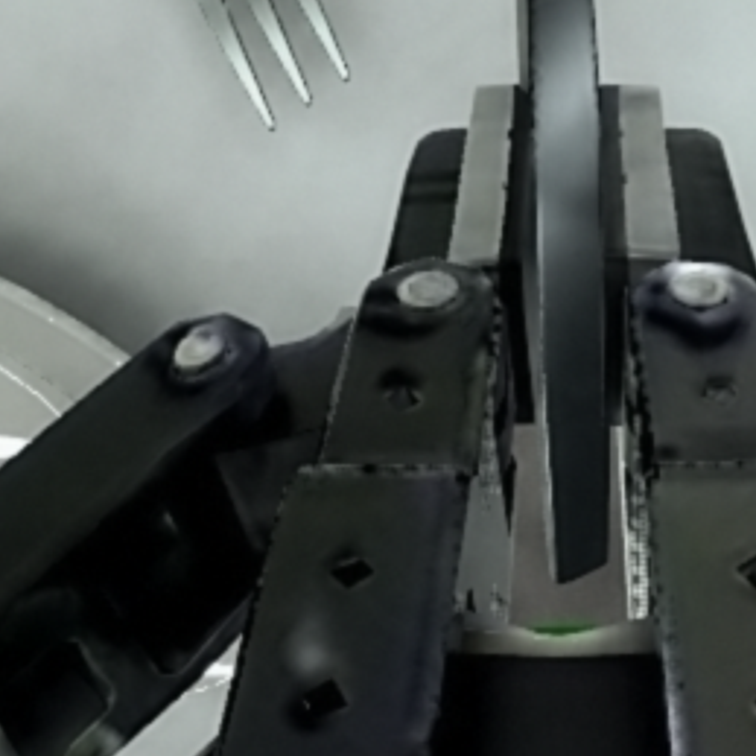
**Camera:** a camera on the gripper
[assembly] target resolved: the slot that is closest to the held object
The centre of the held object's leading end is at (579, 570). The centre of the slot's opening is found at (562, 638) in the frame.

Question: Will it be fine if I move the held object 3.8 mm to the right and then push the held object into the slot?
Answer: No. That move goes the wrong way. Swing the held object's rear end 5° nearer to the camera, pivoting on its leading end. Twist it 26° clockwise, as seen from its rear end. Shift the held object 3.8 mm to the left. Then guide it straight in.

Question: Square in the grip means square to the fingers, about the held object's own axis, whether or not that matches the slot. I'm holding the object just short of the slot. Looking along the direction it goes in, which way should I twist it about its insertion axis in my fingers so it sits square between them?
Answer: Clockwise

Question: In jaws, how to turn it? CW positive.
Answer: +28°

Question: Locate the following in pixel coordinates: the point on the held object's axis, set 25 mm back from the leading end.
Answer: (575, 481)

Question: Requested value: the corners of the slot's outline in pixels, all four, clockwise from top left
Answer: (532, 628), (592, 626), (593, 648), (532, 649)

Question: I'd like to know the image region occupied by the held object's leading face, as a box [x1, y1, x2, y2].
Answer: [548, 552, 609, 588]

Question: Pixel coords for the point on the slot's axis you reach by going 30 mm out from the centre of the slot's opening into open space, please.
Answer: (558, 563)

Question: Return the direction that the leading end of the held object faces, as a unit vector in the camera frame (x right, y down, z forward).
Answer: [0.04, 0.69, 0.72]

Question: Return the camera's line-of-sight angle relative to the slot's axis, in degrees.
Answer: 27

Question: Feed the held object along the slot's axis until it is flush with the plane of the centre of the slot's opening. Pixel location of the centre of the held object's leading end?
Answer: (580, 638)

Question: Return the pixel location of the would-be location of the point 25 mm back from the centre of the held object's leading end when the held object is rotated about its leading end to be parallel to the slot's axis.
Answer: (577, 491)
